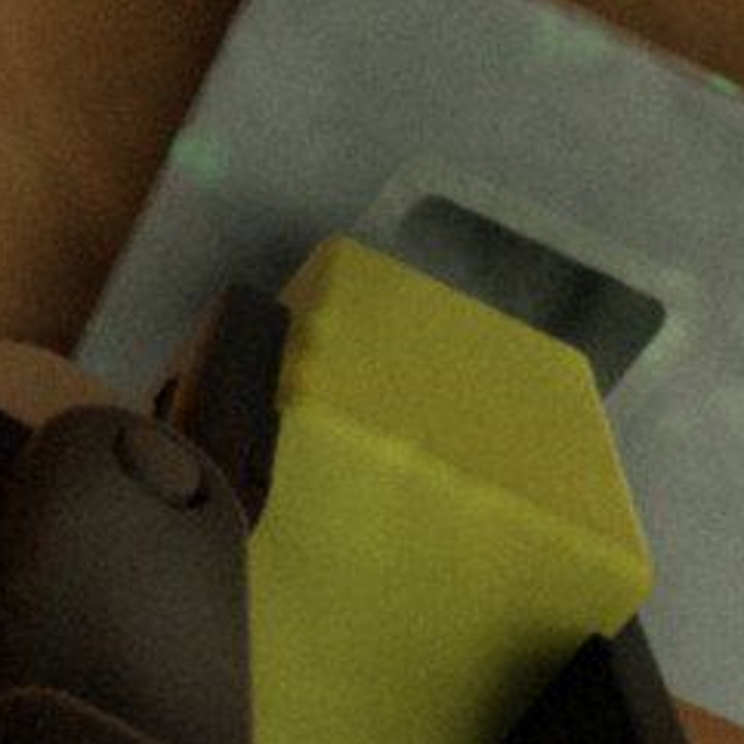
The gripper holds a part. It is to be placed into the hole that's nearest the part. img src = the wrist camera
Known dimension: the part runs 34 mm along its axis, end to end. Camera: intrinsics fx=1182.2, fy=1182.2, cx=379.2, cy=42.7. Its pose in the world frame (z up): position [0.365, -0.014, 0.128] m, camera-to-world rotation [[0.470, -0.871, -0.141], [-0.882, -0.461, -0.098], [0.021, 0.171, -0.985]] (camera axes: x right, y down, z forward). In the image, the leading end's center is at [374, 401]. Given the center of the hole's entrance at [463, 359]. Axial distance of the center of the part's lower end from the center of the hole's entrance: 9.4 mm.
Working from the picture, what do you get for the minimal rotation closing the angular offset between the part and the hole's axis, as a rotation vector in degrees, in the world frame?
[3, 1, 0]
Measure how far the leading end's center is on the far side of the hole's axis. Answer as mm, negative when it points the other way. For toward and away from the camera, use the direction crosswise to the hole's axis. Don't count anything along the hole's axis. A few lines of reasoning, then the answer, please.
Leading end at [374, 401], hole at [463, 359]
Gap along the axis ≈ 9.4 mm
Pushed straight in, it lands at [372, 359]
Its miss has a component of 10.7 px toward the camera
Scale that way ≈ 8.98 px/mm
Offset = 10.7 / 8.98 = 1.2 mm
Final answer: -1.2
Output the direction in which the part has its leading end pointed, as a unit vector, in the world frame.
[0.02, -0.05, -1.00]
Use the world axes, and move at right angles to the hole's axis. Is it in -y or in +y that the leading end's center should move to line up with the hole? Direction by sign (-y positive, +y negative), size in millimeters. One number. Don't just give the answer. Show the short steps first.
Move right ≈ 9.5 mm, along [0.57, -0.82, 0.00]
Move away from the camera ≈ 1.2 mm, along [-0.82, -0.57, 0.00]
y: 9.5 × -0.82 + 1.2 × -0.57 = -8.5 mm
Final answer: 8.5
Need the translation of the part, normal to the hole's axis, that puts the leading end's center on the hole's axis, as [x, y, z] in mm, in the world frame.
[4.4, -8.4, 0.0]
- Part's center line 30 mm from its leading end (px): [357, 596]
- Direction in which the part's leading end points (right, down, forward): [0.04, -0.17, 0.99]
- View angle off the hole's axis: 25 degrees
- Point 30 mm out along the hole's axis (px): [498, 522]
